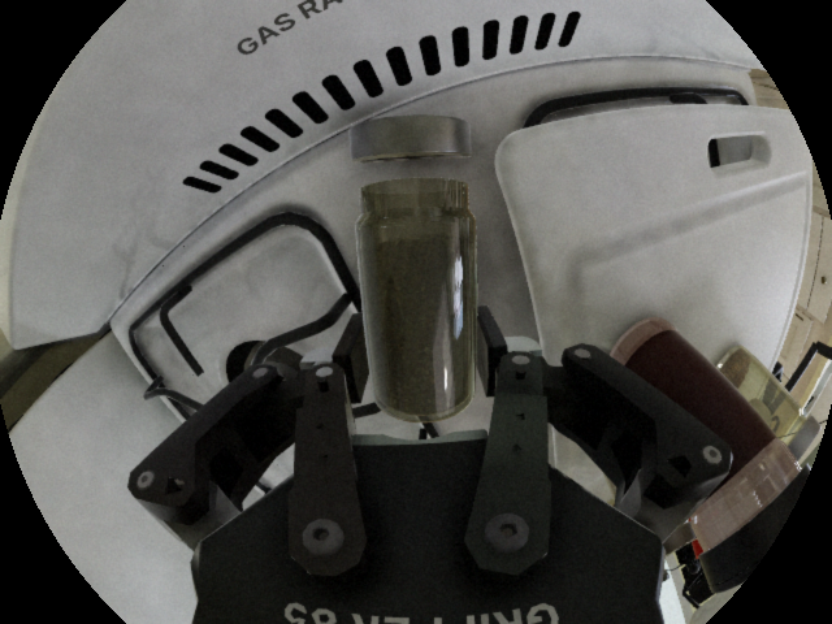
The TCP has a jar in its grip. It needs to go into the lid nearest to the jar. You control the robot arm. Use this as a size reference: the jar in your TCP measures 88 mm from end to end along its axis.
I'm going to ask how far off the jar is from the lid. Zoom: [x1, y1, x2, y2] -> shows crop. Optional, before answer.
[230, 100, 600, 470]
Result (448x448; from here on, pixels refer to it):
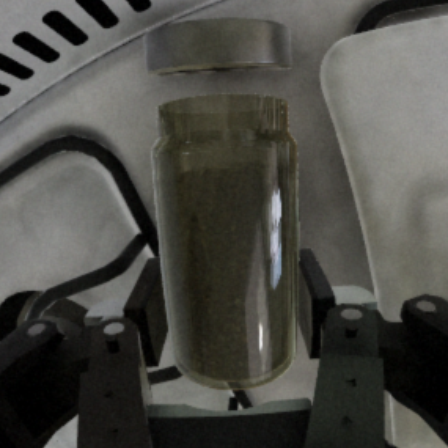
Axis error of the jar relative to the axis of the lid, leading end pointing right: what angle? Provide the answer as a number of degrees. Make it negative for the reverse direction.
0
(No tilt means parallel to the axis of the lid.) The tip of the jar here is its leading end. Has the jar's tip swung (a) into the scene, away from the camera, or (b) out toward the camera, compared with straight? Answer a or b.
a
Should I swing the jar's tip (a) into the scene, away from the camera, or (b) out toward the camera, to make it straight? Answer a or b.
b
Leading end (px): [221, 104]
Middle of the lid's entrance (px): [218, 69]
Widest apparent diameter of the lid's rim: 132 px
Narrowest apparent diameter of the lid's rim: 5 px
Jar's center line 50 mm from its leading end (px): [229, 260]
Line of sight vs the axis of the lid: 88°
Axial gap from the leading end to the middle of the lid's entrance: 11 mm
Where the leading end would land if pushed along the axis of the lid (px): [219, 69]
